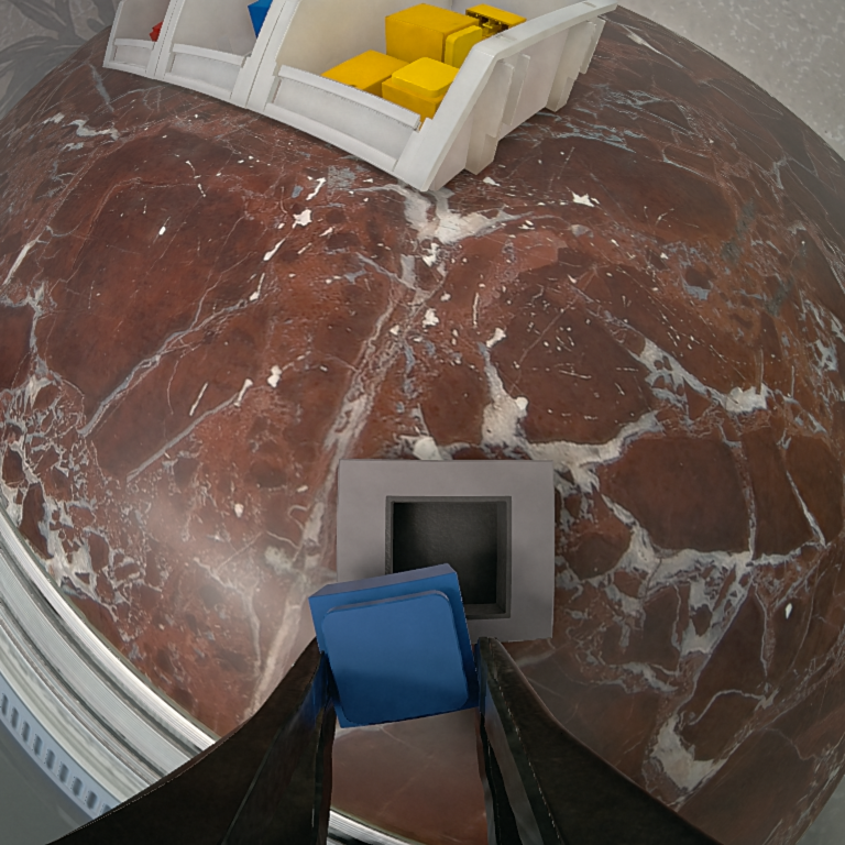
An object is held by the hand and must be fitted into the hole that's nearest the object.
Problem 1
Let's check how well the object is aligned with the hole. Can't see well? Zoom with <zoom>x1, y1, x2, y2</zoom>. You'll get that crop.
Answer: <zoom>140, 330, 570, 760</zoom>
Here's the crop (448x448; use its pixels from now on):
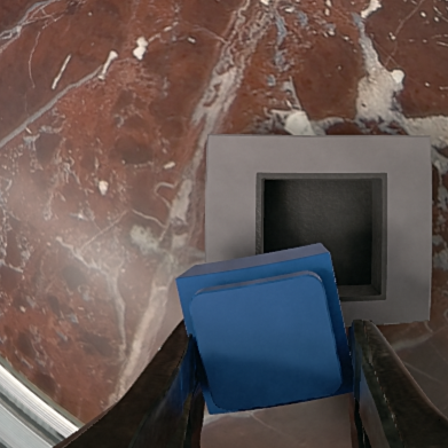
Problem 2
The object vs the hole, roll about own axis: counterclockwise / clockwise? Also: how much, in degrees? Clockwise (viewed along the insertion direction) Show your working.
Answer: Across its leading end, its midline runs from (206, 325) to (333, 303)
Matched to the hole, that would run from (205, 313) to (334, 316)
So it's rolled about 12° counterclockwise
So: counterclockwise, 12°
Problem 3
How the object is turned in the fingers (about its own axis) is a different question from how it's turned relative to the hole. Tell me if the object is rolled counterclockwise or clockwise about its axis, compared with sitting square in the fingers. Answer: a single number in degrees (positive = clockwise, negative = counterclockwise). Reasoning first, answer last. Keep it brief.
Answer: Across its leading end, its midline runs from (206, 325) to (333, 303)
Square in the fingers, that would run from (205, 313) to (334, 315)
So it's rolled about 12° counterclockwise
So: -12
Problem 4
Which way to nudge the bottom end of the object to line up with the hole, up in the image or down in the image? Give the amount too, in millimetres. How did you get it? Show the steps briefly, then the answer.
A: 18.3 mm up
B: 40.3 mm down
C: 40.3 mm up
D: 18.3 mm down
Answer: Leading end at (269, 316), hole at (322, 238)
Gap along the axis ≈ 12.9 mm
Pushed straight in, it lands at (271, 303)
Its miss has a component of 64.3 px down in the image
Scale that way ≈ 3.52 px/mm
Offset = 64.3 / 3.52 = 18.3 mm
So: A
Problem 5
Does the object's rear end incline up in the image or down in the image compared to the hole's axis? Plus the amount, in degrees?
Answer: up, 1°
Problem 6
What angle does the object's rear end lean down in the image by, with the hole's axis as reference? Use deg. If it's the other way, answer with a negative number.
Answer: -1
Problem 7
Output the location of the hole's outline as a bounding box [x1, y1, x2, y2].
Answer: [260, 177, 382, 297]
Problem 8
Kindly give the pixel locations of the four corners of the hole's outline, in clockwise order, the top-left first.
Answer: (261, 177), (382, 178), (381, 295), (260, 297)
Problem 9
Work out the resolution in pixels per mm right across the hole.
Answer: 3.7
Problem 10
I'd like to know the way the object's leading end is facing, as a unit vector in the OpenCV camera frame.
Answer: [-0.03, 0.24, 0.97]
